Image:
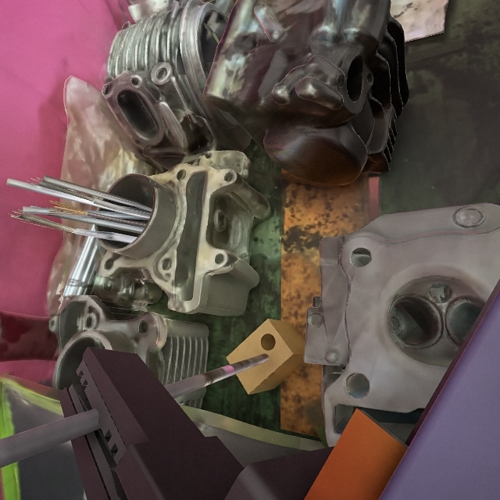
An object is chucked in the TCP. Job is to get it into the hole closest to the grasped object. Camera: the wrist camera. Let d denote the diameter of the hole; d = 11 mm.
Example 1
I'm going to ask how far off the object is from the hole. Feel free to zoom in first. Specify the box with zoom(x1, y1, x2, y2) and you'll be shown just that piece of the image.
zoom(230, 310, 330, 410)
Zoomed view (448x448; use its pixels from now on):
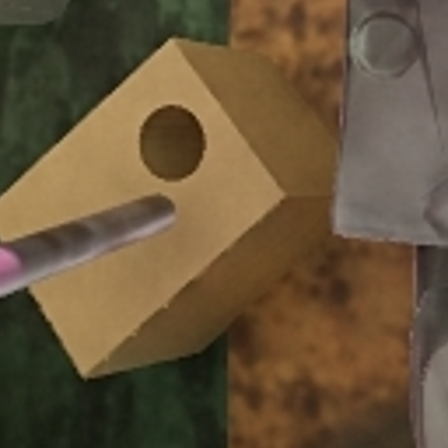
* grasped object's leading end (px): [161, 211]
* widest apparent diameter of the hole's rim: 76 px
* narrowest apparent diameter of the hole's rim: 66 px
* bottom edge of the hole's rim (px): [171, 181]
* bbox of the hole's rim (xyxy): [138, 105, 205, 181]
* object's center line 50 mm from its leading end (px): [24, 261]
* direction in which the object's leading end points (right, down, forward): [0.34, 0.19, 0.92]
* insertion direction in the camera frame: [0.47, 0.26, 0.84]
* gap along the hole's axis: 12.9 mm
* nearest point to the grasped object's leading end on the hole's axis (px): [132, 140]
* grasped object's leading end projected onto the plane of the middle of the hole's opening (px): [199, 210]
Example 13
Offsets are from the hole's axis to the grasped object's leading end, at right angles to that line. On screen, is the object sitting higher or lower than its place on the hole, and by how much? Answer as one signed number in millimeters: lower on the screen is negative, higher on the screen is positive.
-9.5 mm
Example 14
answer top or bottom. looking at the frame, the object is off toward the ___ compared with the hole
bottom
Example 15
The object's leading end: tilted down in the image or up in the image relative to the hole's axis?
up
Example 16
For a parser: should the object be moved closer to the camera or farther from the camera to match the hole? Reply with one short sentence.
It should be moved farther from the camera.
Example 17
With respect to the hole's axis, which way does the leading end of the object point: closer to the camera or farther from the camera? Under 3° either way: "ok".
farther
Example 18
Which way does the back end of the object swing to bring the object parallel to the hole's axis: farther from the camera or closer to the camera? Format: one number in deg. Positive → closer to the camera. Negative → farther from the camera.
-8
